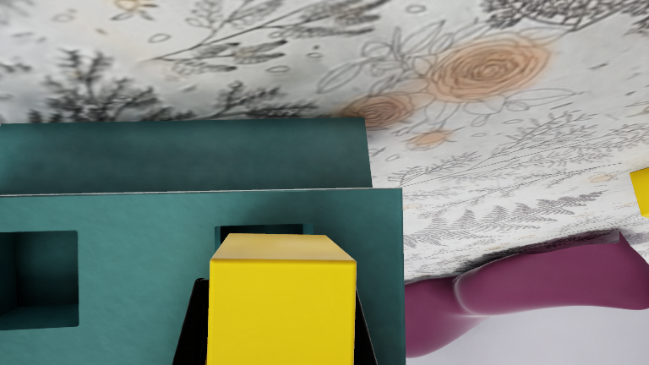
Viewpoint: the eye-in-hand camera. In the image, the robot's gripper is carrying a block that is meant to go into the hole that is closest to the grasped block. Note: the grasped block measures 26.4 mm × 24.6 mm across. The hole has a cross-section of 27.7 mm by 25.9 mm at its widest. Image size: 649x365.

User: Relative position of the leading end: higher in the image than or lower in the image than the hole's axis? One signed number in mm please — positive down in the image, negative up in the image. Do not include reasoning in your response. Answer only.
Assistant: 1.4
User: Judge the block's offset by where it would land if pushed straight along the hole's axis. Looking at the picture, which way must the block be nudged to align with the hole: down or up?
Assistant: Up
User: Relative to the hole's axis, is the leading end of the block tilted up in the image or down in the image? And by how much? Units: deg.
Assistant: 0°
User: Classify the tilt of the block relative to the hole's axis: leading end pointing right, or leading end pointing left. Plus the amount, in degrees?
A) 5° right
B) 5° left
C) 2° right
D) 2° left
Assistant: C
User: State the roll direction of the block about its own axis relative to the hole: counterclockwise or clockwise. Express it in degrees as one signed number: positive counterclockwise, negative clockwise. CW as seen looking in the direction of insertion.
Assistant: -3
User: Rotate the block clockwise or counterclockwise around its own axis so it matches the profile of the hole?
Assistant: Counterclockwise
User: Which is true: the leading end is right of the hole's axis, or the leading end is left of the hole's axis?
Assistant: Right
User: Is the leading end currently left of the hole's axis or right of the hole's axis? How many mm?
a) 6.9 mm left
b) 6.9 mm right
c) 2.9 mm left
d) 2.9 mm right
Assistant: d
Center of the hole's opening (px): (265, 270)
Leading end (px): (276, 279)
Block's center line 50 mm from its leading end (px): (282, 328)
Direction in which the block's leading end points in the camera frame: [-0.11, 0.00, 0.99]
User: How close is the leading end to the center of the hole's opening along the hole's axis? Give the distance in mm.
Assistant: Can't tell exactly when looking along the axis: probably 0 to 10 mm. A side view would settle it.
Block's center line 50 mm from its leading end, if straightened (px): (290, 326)
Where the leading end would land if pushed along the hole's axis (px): (275, 275)
